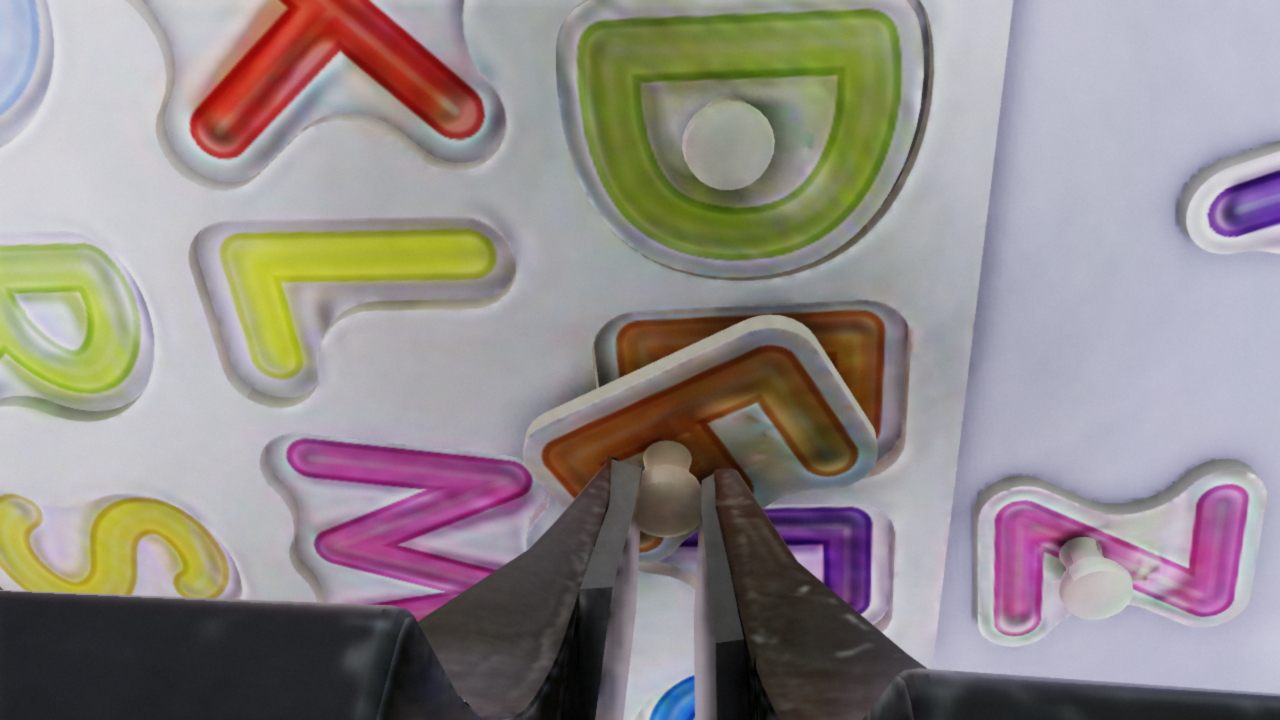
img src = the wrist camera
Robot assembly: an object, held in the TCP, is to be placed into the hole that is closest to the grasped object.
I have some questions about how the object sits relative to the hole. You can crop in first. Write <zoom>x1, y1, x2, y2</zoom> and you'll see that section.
<zoom>310, 10, 1020, 720</zoom>
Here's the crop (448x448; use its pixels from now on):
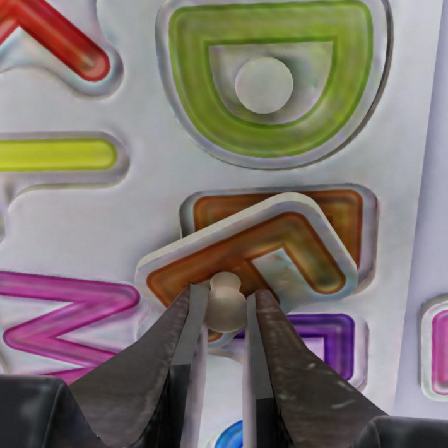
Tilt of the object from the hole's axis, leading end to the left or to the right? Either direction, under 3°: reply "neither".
neither
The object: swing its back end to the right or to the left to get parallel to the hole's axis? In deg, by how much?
right, 0.8°
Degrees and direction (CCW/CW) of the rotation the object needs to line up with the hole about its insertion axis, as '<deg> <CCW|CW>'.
26.8 CW
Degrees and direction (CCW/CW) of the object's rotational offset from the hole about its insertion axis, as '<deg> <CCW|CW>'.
26.8 CCW
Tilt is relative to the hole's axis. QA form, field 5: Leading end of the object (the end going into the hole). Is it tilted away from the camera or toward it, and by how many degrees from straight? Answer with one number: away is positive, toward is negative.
-5.8°
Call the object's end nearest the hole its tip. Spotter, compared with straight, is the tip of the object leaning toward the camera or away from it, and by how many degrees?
Toward the camera, 5.8°
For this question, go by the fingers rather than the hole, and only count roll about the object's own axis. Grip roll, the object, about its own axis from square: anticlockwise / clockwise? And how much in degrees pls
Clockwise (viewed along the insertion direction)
anticlockwise, 34.1°
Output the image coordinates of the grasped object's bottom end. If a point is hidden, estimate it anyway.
[245, 272]
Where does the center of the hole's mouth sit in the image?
[278, 245]
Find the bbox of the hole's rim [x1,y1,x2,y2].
[178, 183, 379, 301]
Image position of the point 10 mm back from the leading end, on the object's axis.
[245, 304]
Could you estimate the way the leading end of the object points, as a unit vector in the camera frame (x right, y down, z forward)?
[0.05, -0.62, 0.79]
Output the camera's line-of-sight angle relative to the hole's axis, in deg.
34.3°
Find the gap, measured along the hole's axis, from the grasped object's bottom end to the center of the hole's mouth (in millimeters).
10.8 mm
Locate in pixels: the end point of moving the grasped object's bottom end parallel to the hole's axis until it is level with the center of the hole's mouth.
[245, 245]
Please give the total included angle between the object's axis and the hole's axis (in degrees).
5.8°
